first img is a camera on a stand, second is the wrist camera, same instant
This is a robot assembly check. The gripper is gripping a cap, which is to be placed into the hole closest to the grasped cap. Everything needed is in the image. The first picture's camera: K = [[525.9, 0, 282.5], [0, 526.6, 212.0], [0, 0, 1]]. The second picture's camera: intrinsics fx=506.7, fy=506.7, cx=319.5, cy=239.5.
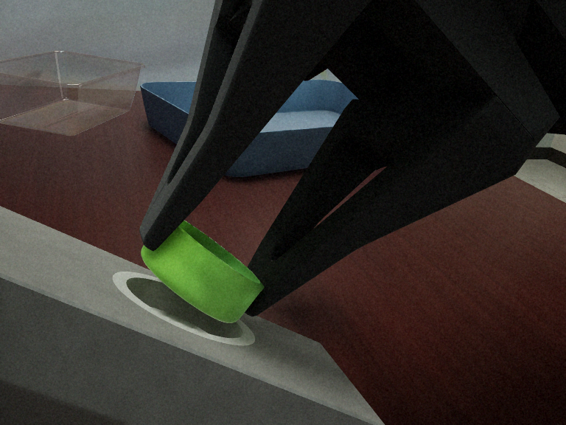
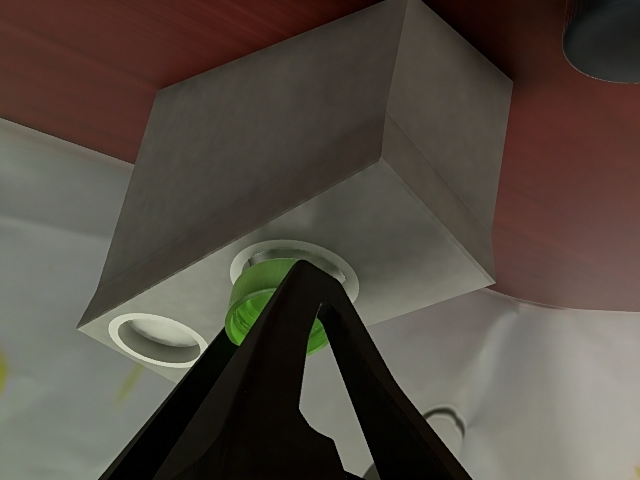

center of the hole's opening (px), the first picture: (186, 306)
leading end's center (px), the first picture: (187, 288)
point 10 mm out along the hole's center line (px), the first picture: (203, 271)
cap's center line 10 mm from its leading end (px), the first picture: (211, 257)
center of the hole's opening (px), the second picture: (293, 283)
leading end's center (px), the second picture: (283, 293)
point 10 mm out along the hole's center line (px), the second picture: (287, 311)
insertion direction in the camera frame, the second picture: [0.14, -0.74, 0.66]
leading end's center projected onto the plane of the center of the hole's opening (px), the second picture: (286, 282)
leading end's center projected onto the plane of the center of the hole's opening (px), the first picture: (180, 302)
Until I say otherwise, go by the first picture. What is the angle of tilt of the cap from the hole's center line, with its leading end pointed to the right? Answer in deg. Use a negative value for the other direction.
-11.7
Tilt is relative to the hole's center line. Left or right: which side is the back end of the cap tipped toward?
Right
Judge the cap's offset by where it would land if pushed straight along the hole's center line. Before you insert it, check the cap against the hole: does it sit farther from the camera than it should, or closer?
Farther
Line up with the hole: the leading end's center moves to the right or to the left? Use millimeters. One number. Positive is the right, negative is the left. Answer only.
2
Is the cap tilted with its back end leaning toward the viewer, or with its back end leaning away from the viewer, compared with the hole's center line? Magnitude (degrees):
away, 1.2°
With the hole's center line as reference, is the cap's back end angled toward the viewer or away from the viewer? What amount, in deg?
away, 1.2°
